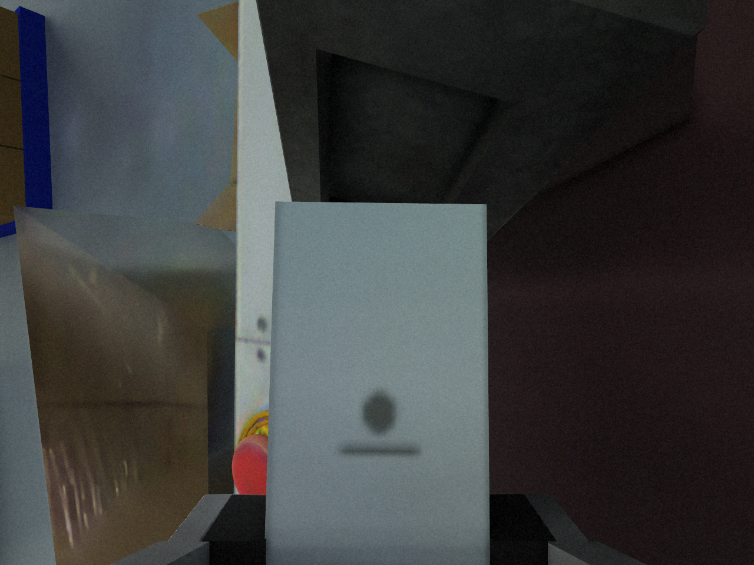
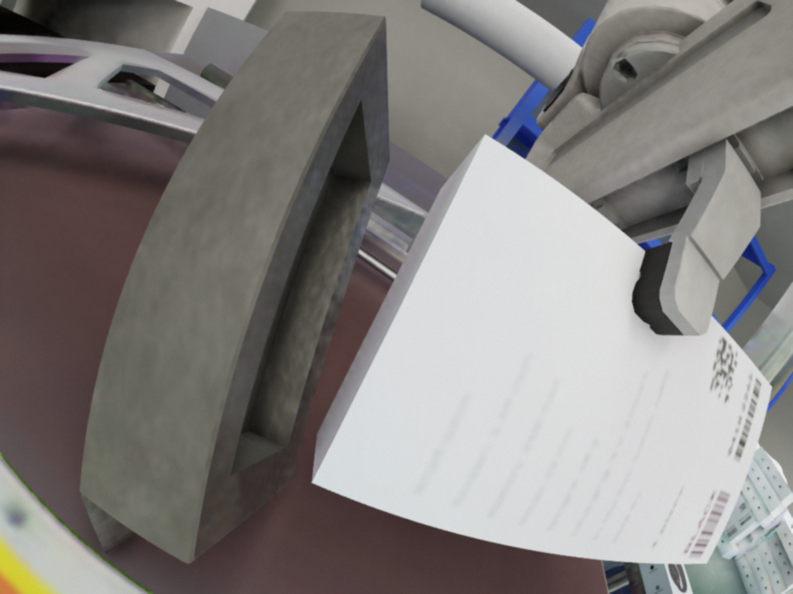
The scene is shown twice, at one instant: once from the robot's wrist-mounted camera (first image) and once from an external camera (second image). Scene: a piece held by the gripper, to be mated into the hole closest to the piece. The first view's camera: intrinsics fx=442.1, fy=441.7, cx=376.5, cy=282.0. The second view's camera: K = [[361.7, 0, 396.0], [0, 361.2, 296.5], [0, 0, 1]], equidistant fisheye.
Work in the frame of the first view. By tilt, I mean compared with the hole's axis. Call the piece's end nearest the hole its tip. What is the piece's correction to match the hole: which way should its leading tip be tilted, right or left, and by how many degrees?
Right, 13 degrees

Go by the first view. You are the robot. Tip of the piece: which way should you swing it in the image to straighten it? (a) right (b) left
a

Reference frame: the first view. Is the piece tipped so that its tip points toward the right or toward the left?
Its tip points toward the left.

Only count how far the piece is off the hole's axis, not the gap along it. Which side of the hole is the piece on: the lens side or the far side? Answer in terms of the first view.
the lens side

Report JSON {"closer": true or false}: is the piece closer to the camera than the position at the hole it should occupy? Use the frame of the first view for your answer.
{"closer": true}

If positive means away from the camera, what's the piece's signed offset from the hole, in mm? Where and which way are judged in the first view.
-2.1 mm

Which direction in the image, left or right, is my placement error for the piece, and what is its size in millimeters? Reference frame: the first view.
Right, 1.4 mm

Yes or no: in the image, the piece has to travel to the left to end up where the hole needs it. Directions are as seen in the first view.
Yes

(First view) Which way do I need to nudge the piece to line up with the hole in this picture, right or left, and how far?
Left, 1.4 mm

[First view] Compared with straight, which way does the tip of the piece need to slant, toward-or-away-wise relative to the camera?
Away from the camera

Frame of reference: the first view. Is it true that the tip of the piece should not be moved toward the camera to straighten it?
Yes

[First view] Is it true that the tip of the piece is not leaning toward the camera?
No
